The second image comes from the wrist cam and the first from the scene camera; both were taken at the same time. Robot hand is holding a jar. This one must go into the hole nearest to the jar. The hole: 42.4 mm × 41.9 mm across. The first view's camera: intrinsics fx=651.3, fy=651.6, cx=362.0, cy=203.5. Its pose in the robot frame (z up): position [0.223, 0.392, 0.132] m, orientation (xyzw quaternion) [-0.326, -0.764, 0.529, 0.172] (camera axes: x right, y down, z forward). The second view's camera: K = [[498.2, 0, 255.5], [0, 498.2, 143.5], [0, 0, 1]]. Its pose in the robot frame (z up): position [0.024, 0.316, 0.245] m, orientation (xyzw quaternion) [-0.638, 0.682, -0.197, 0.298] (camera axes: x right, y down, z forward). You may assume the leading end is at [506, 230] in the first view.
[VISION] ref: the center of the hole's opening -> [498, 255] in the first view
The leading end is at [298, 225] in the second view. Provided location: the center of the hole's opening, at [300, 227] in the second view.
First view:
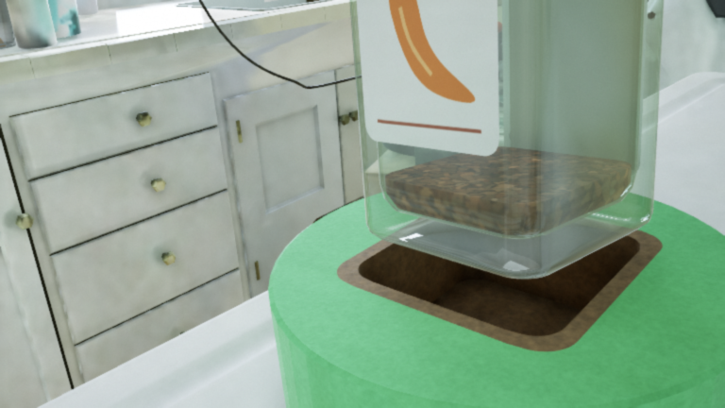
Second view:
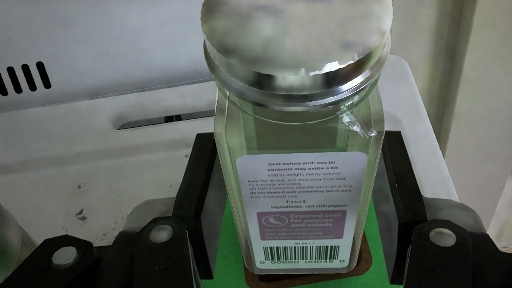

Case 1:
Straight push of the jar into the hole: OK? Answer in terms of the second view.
Not yet. Swing the jar's top 4 degrees left and 5 degrees away from the camera, pivoting on its leading end. Roll it 8 degrees counterclockwise, as seen from its top. Shift the jar 2.0 mm away from the camera. Then push it straight in.

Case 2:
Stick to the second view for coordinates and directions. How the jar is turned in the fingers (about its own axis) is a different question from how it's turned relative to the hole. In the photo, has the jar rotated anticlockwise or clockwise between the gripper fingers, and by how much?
It has rotated 2° anticlockwise between the fingers.

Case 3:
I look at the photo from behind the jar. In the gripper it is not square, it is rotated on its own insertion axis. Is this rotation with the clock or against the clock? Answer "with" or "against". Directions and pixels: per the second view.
against

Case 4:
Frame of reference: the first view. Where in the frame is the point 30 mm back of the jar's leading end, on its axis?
[504, 72]

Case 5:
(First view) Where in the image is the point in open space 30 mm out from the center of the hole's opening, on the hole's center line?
[498, 104]

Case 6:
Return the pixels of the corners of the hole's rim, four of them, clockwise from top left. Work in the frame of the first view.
[345, 272], [467, 198], [649, 239], [548, 344]

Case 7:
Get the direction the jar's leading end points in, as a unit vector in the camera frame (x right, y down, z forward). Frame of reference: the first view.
[0.07, 0.96, 0.27]

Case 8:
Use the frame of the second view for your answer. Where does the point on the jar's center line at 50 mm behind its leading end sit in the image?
[297, 151]

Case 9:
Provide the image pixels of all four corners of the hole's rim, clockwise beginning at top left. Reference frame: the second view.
[244, 193], [340, 176], [365, 266], [254, 285]

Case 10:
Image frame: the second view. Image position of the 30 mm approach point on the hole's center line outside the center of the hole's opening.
[292, 182]

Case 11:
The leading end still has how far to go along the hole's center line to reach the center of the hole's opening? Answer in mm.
4.7 mm

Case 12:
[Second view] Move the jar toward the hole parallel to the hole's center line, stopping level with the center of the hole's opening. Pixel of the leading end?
[299, 231]

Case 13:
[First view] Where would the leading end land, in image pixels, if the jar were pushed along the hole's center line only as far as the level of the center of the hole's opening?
[506, 252]
